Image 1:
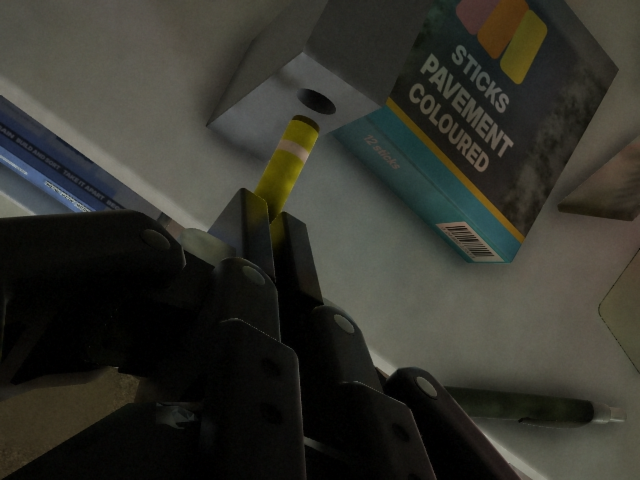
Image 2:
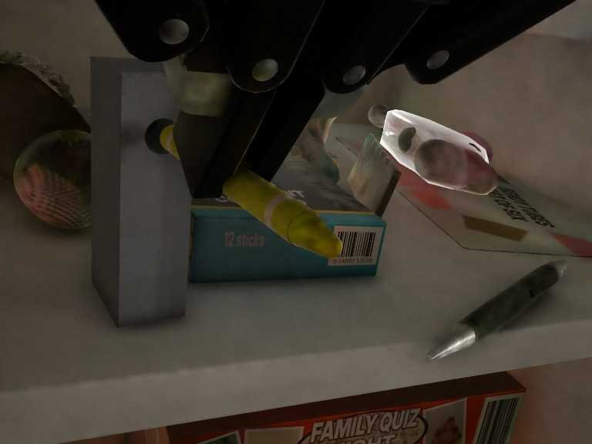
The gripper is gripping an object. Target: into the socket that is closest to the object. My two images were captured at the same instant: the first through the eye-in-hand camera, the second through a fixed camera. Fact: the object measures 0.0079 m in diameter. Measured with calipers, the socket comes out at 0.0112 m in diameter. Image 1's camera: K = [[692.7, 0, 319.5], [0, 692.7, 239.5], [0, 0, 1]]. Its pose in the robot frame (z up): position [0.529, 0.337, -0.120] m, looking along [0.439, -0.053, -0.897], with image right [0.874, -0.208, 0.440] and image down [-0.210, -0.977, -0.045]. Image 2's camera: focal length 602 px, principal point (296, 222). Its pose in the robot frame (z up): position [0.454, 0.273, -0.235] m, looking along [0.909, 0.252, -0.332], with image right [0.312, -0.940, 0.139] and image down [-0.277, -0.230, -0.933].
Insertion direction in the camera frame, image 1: [0.41, -0.88, 0.25]
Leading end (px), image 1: (307, 122)
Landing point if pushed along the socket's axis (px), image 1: (318, 99)
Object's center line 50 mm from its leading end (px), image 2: (246, 188)

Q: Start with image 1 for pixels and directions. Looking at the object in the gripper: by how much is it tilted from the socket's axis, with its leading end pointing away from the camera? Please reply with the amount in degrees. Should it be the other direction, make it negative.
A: 0.4
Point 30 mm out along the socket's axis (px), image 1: (264, 203)
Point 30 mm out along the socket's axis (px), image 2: (201, 164)
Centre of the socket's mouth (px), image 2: (163, 136)
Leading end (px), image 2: (170, 136)
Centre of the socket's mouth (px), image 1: (315, 101)
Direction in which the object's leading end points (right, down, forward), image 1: [0.41, -0.88, 0.25]
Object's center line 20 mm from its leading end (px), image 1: (272, 191)
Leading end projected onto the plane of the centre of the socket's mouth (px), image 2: (163, 130)

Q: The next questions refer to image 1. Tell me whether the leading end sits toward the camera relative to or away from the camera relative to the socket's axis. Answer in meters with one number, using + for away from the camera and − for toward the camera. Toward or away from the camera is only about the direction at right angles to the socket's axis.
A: -0.0018

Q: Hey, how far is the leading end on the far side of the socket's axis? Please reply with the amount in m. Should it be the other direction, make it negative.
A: -0.0018
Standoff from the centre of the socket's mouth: 0.0068 m
